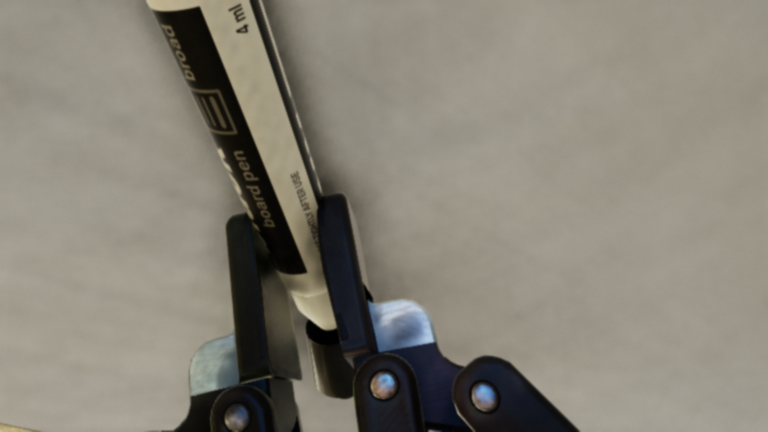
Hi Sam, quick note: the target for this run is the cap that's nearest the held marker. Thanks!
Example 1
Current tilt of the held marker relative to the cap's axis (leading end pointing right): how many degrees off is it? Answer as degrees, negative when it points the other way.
+5
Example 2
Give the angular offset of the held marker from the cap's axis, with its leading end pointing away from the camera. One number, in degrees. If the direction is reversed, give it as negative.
+2
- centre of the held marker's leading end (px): (331, 318)
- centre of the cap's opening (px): (331, 325)
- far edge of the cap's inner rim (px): (326, 307)
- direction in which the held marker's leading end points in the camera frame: [0.17, 0.73, 0.66]
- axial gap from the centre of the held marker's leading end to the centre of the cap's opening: 3 mm
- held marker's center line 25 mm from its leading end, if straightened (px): (315, 253)
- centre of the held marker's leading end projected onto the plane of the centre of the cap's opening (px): (332, 326)
